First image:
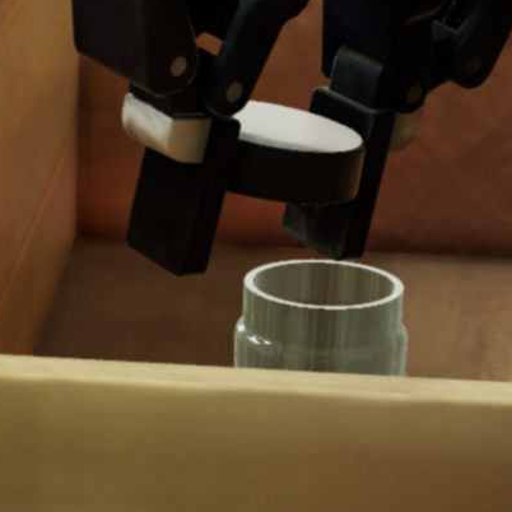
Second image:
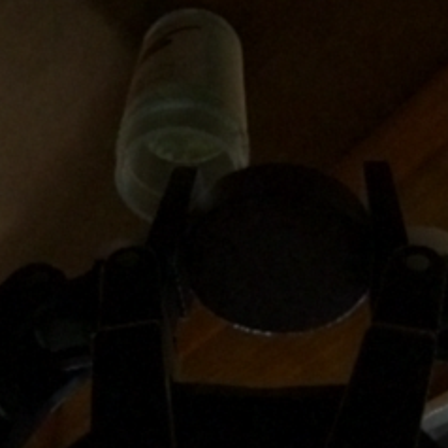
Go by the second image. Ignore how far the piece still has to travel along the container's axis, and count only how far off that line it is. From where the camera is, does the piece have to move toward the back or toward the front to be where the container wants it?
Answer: back

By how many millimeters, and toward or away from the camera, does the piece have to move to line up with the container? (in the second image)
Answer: 8 mm away from the camera.

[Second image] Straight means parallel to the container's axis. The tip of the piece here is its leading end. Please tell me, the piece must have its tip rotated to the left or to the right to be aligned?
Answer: To the left.

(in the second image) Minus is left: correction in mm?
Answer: -26 mm

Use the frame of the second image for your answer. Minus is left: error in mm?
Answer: 26 mm

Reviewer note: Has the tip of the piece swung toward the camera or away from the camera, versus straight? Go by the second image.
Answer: The tip has swung 4° away from the camera.

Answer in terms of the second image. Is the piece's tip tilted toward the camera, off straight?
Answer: No.
